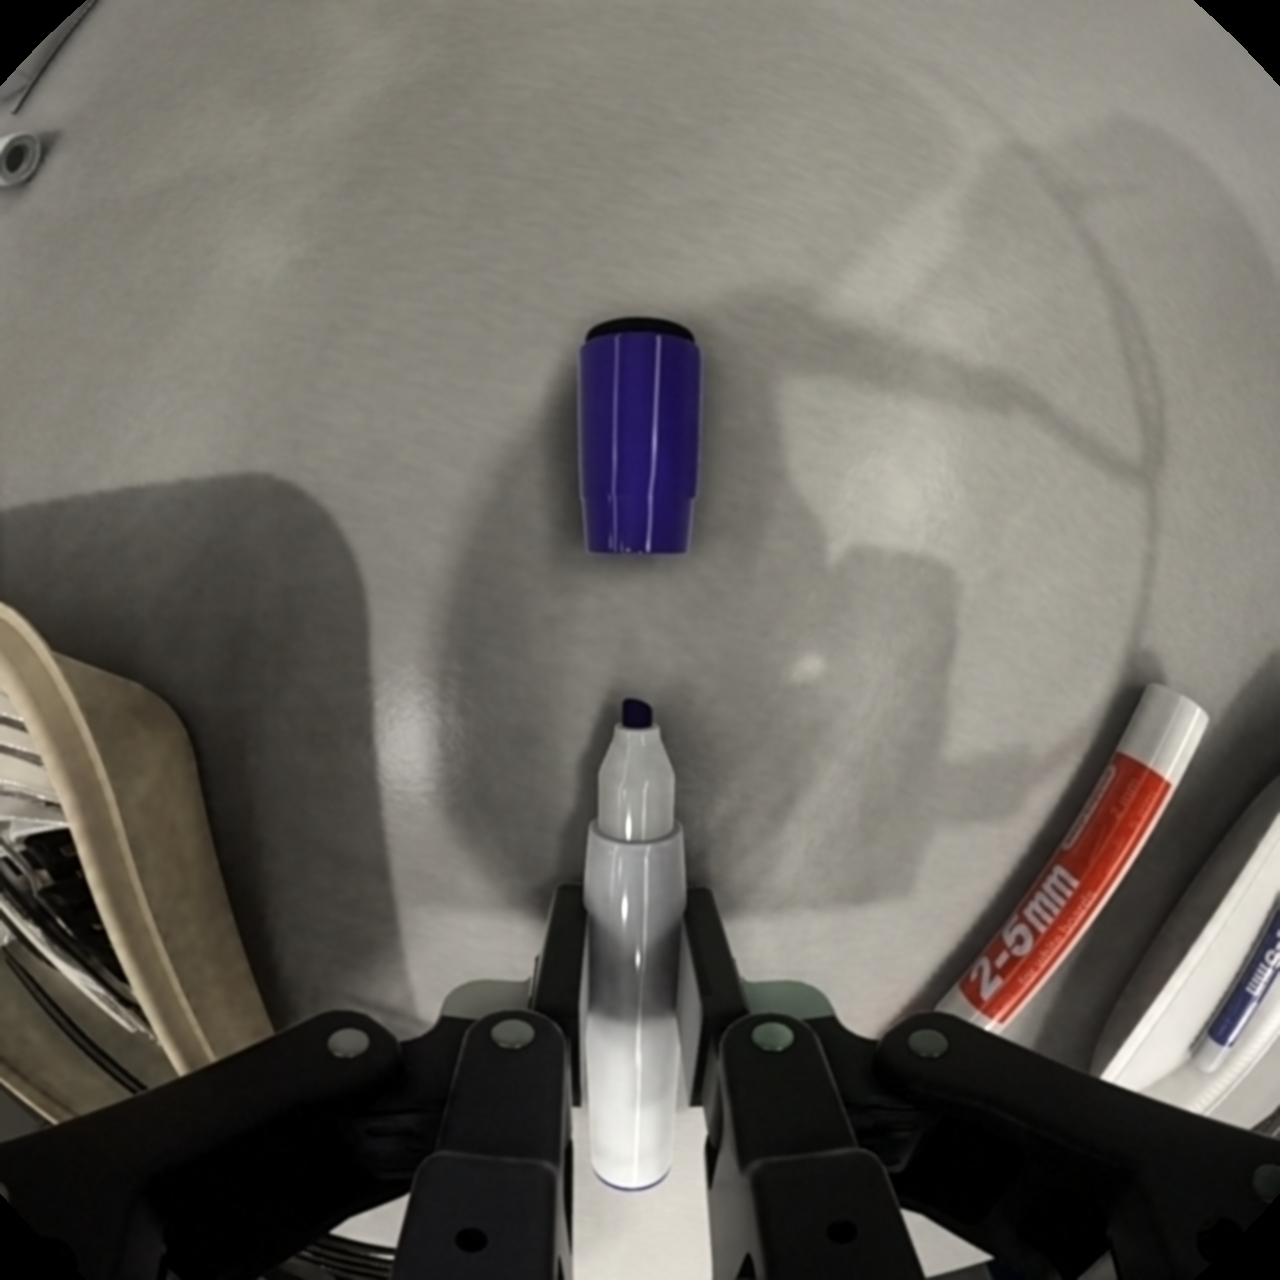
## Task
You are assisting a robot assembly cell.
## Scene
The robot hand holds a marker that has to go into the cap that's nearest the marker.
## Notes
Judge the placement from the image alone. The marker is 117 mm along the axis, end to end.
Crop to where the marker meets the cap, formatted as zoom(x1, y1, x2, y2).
zoom(360, 480, 870, 990)
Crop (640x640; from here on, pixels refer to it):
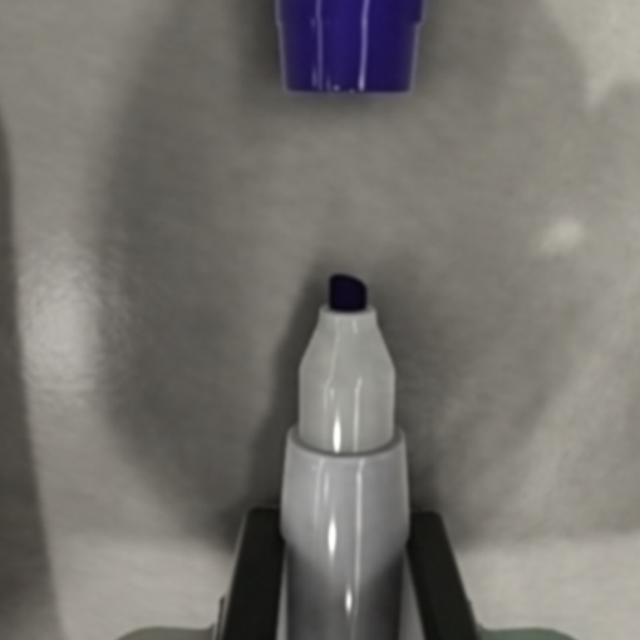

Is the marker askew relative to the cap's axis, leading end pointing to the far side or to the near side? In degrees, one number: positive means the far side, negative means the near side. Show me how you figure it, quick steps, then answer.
Leading end at (344, 272)
50 mm back along its center line: (340, 610)
If it were straight, that would be at (342, 595)
The difference has a component of 16.0 px to the near side
At about 4.27 px/mm, that's 16.0 / 4.27 = 3.7 mm
Its rear end leans asin(3.7 / 50) = 4° that way, so its leading end points to the far side
So: 4
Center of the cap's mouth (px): (348, 91)
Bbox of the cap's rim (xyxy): [293, 90, 403, 92]
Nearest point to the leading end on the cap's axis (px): (346, 279)
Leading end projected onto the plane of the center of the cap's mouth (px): (346, 91)
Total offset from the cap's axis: 3.2 mm
